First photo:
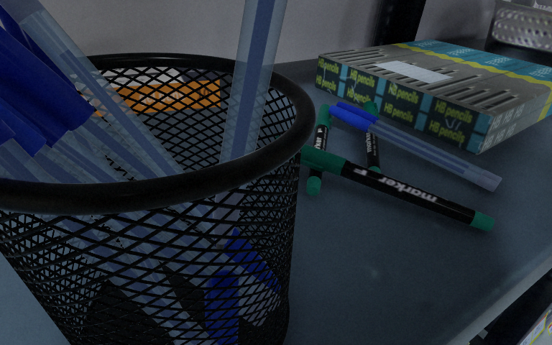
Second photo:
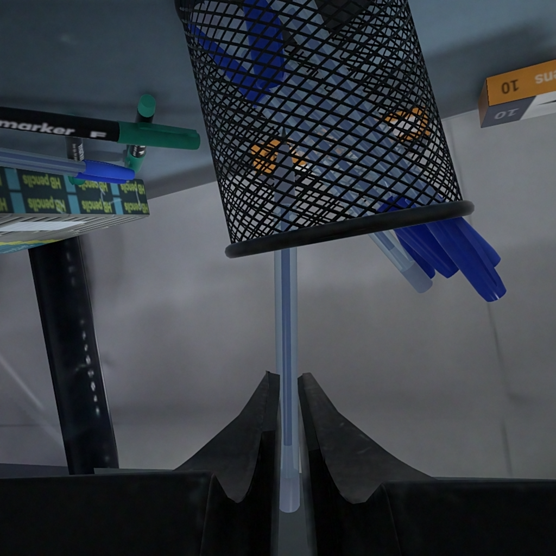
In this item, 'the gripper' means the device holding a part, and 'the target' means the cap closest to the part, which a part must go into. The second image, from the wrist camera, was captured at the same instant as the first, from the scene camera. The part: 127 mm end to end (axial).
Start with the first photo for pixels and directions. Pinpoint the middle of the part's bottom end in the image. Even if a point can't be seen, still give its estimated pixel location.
(218, 256)

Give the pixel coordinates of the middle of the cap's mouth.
(223, 280)

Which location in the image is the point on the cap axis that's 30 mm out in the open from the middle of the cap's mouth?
(220, 204)

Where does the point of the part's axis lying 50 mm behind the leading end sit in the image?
(251, 79)

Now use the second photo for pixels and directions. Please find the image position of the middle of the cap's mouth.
(270, 83)

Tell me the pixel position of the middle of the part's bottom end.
(283, 127)

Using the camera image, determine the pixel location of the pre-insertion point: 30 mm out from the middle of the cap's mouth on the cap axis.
(286, 174)

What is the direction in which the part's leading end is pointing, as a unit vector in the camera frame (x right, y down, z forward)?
[-0.01, -1.00, -0.06]

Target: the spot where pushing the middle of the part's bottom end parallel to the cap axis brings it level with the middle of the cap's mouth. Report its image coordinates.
(274, 77)

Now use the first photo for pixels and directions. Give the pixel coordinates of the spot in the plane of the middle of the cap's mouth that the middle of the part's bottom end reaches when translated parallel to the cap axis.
(219, 294)

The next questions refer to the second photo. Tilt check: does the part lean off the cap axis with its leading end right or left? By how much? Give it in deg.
right, 10°

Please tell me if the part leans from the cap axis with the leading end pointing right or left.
right

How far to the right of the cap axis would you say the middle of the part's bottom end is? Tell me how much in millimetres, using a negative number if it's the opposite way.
1.8

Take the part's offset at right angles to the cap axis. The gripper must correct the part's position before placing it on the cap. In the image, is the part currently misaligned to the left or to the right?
To the right

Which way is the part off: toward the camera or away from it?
Toward the camera, 4.9 mm.

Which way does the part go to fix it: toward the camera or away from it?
Away from the camera, 4.9 mm.

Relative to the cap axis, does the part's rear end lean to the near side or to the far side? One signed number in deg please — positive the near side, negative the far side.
1
